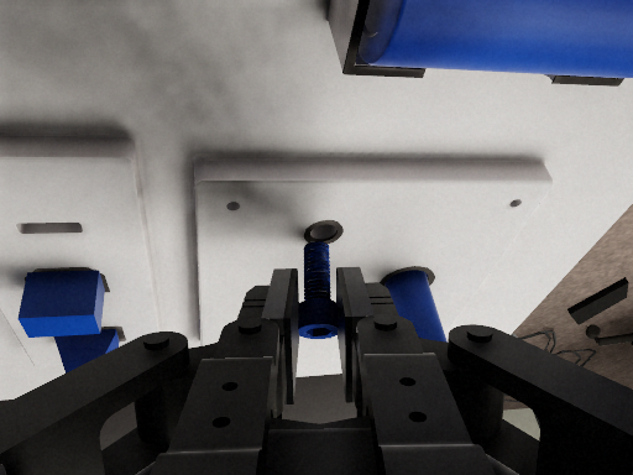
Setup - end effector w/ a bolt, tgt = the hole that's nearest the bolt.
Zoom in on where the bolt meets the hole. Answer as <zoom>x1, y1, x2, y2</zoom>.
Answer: <zoom>270, 220, 400, 350</zoom>
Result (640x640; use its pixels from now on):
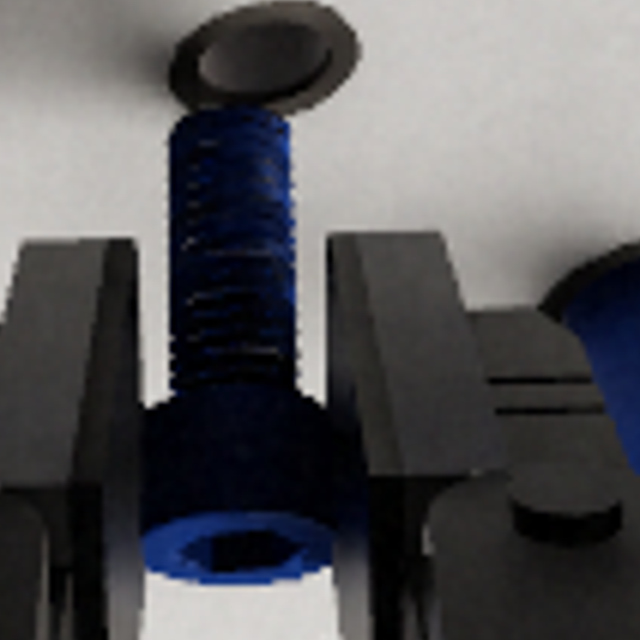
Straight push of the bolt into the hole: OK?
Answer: No. Tilt the bolt's rear end 8° right and 5° closer to the camera, pivoting on its leading end. Shift the bolt 3.1 mm right and 1.3 mm closer to the camera. Then push it straight in.
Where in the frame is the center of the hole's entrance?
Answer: (265, 63)
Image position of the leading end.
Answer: (228, 130)
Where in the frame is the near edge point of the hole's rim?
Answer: (257, 22)
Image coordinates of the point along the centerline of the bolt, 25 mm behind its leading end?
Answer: (237, 497)
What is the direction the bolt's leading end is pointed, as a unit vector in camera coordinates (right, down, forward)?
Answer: [-0.02, -0.86, 0.51]
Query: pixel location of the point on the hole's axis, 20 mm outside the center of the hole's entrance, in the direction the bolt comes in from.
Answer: (315, 326)
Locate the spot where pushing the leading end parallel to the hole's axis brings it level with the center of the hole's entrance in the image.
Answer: (220, 84)
